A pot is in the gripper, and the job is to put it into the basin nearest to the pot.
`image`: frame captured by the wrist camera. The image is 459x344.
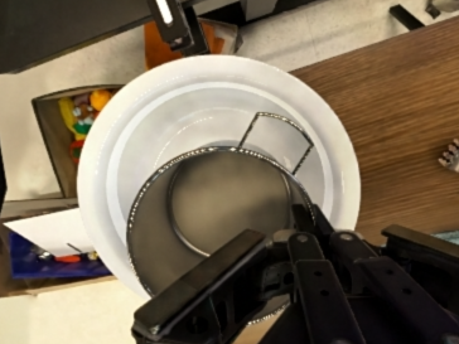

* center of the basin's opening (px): (218, 202)
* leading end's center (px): (229, 203)
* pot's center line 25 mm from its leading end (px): (227, 215)
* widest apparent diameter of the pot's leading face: 127 px
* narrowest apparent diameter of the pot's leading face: 122 px
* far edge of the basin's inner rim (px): (204, 308)
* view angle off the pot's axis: 17°
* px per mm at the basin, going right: 1.3
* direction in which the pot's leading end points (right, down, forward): [0.02, -0.20, 0.98]
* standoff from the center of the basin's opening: 10.8 mm
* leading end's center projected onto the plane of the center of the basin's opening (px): (229, 197)
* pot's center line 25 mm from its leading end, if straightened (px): (227, 219)
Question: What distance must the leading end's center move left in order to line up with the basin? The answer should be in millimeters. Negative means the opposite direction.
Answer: 8.2
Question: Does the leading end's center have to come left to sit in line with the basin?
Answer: yes
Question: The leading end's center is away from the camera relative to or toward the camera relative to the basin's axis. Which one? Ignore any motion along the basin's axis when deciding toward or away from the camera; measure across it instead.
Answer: toward
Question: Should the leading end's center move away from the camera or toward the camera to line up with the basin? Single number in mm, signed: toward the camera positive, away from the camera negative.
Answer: -4.6
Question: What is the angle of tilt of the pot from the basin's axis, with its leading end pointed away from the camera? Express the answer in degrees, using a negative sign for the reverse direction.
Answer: 6
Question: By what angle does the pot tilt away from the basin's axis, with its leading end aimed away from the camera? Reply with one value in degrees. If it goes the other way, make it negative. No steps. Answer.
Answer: 6
